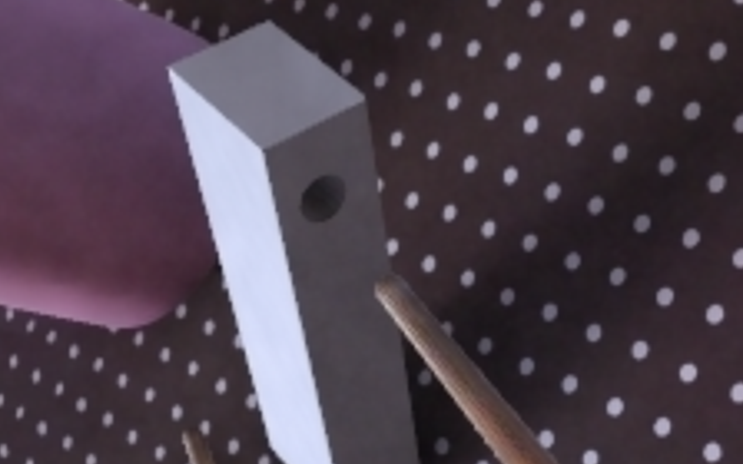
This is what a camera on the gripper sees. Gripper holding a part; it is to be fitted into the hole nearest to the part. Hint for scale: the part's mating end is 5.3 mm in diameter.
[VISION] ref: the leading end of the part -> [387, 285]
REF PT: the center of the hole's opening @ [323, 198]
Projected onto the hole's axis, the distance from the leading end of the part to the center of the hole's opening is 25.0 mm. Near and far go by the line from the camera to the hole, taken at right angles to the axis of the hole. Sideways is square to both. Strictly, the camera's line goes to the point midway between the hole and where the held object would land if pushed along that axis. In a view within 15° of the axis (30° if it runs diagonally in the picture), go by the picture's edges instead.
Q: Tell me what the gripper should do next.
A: Swing the part's back end 6° up in the image and 6° away from the camera, pivoting on its leading end. Move the part 3.6 mm up in the image and 2.0 mm away from the camera. Then guide it straight in.
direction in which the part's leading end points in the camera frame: [-0.49, -0.63, 0.60]
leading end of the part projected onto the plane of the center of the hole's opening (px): [303, 209]
